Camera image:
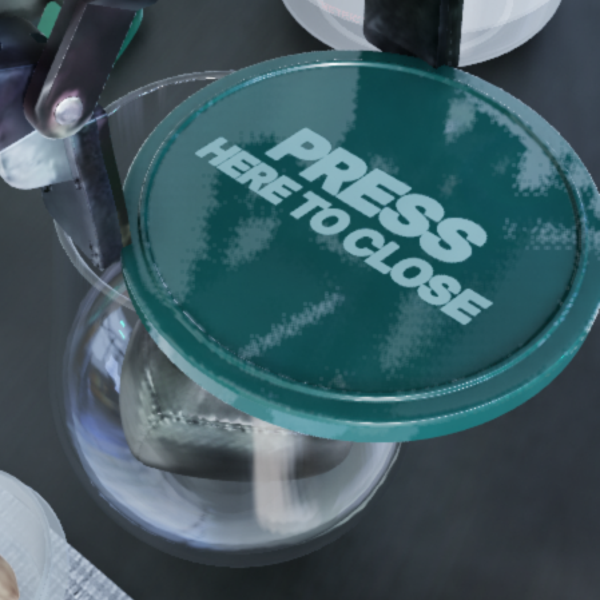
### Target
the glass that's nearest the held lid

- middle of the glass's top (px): (223, 185)
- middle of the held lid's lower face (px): (351, 227)
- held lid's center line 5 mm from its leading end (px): (352, 210)
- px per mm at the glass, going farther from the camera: 3.6
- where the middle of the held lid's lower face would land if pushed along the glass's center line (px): (348, 256)
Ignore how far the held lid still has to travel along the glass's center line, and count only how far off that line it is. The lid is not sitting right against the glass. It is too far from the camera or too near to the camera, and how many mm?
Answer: Too near to the camera, by 17.5 mm.
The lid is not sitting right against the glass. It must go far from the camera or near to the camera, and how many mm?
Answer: Far from the camera, by 17.5 mm.
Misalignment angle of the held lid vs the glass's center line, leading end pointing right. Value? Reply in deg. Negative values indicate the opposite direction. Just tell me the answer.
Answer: 1
